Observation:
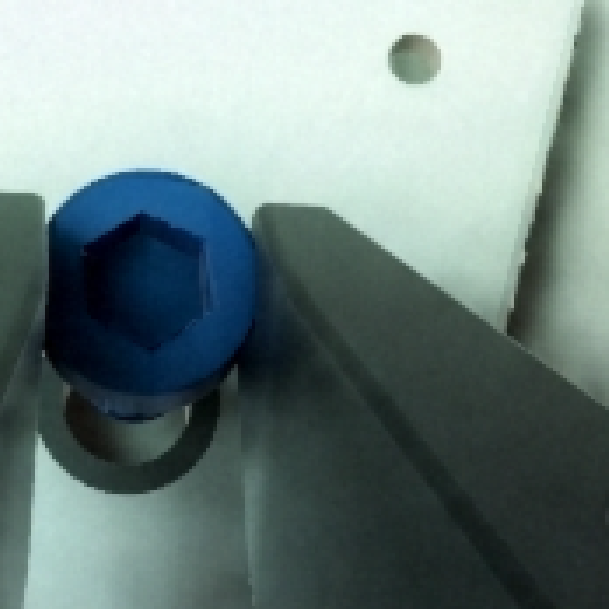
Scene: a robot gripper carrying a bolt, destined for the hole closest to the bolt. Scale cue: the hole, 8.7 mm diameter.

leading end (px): (134, 362)
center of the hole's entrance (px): (126, 399)
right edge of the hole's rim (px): (191, 399)
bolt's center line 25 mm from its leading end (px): (144, 291)
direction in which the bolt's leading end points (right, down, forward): [0.02, 0.27, 0.96]

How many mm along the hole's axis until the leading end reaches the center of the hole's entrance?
Unclear when looking along the axis: about 0 to 12 mm. A side view would settle it.
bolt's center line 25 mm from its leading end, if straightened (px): (142, 298)

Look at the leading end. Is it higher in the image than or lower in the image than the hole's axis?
higher

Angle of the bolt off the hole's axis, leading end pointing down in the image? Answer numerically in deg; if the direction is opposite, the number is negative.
+1
